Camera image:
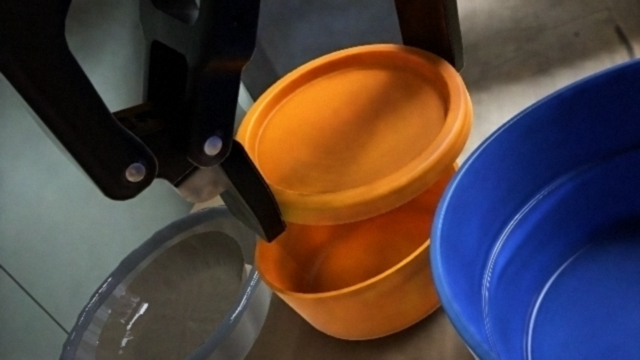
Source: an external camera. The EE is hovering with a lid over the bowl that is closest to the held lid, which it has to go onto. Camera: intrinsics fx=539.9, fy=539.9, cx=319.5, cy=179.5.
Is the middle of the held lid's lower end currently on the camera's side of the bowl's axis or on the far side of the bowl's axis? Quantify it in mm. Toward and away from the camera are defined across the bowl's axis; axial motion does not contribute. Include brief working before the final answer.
Leading end at (349, 129), bowl at (352, 210)
Gap along the axis ≈ 23.2 mm
Pushed straight on, it lands at (376, 183)
Its miss has a component of 11.9 px away from the camera
Scale that way ≈ 1.54 px/mm
Offset = 11.9 / 1.54 = 7.7 mm
Answer: Far side, 7.7 mm
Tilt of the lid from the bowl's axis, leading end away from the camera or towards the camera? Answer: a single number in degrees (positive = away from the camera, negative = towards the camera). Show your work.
Leading end at (349, 129)
10 mm back along its center line: (341, 106)
If it were straight, that would be at (336, 104)
The difference has a component of 3.1 px towards the camera
At about 1.19 px/mm, that's 3.1 / 1.19 = 2.6 mm
Its upper end leans asin(2.6 / 10) = 15° that way, so its leading end points away from the camera
Answer: 15
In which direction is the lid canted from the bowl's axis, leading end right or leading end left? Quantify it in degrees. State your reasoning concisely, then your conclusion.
Leading end at (349, 129)
10 mm back along its center line: (341, 106)
If it were straight, that would be at (336, 104)
The difference has a component of 3.1 px right
At about 3.17 px/mm, that's 3.1 / 3.17 = 1.0 mm
Its upper end leans asin(1.0 / 10) = 6° that way, so its leading end points left
Answer: Left, 6 degrees
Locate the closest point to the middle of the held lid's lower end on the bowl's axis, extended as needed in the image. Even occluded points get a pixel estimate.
(322, 155)
